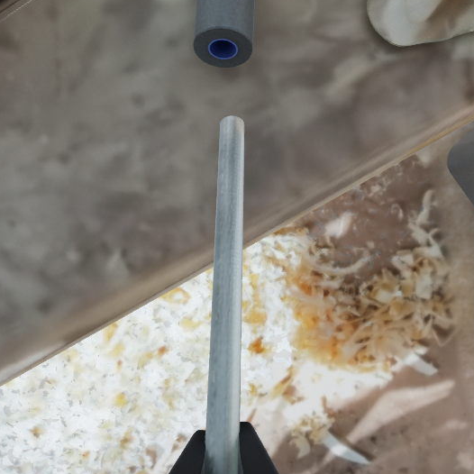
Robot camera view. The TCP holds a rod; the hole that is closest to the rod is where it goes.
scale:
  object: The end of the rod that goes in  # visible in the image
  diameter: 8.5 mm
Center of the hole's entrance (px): [222, 49]
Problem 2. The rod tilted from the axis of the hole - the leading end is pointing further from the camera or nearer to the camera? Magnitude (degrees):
16.6° further
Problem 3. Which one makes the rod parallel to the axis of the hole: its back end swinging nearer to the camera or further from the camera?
Further
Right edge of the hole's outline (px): [236, 50]
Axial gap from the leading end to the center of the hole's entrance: 27.9 mm
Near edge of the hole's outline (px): [223, 40]
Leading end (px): [232, 123]
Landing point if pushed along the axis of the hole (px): [235, 49]
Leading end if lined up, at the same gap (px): [218, 122]
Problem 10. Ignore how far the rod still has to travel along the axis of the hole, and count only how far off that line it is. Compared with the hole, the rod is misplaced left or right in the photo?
Right
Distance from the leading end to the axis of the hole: 4.6 mm
